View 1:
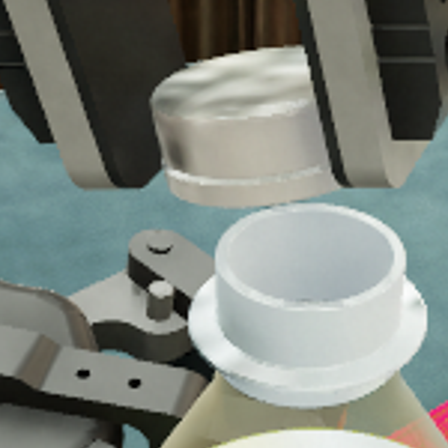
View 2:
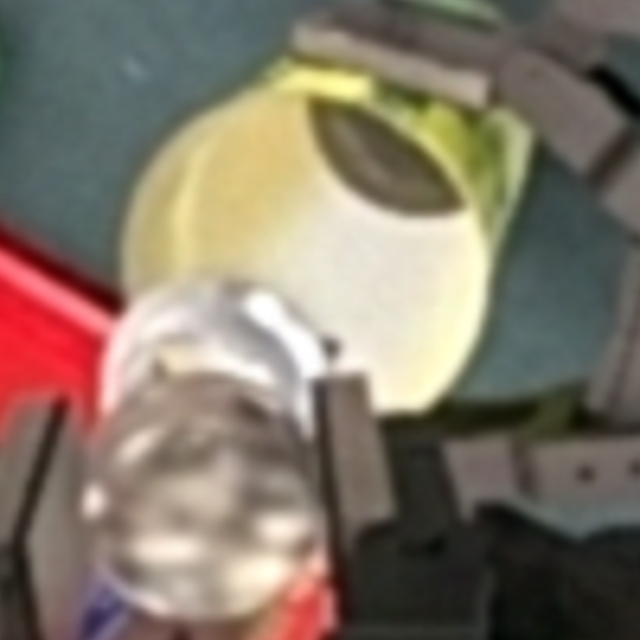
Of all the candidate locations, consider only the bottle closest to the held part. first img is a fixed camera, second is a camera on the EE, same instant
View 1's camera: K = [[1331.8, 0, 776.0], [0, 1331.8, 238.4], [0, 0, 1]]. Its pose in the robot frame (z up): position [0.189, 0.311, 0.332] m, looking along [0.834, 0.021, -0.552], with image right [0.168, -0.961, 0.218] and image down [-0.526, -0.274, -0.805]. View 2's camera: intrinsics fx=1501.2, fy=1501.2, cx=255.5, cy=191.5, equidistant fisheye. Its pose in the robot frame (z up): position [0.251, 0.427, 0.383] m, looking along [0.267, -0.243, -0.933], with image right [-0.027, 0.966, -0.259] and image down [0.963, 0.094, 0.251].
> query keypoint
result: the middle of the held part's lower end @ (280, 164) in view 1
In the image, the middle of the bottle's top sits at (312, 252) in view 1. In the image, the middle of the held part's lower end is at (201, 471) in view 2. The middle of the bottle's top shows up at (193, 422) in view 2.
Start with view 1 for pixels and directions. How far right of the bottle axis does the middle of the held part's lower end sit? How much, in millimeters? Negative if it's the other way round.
-4.3
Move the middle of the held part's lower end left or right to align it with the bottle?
right
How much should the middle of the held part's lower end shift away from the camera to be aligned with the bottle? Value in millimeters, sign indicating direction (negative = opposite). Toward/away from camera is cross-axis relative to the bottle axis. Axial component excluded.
-2.5
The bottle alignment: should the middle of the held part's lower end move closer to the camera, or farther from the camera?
closer
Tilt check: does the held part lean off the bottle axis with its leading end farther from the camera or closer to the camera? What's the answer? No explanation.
closer
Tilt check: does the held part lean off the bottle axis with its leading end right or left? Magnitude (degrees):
12 degrees right
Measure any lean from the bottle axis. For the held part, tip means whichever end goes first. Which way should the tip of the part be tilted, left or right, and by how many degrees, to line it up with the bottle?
Left, 12 degrees
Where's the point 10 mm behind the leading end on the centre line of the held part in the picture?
(265, 93)
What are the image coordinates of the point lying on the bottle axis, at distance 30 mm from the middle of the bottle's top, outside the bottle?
(318, 61)
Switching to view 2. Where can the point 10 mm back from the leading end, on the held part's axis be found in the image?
(200, 517)
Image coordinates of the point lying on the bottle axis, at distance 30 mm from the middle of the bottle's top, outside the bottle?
(113, 527)
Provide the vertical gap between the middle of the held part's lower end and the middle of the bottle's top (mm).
12.6
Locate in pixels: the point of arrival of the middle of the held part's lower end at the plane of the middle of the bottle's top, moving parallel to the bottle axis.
(230, 430)
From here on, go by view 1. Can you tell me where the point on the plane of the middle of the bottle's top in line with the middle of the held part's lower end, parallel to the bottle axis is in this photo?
(279, 241)
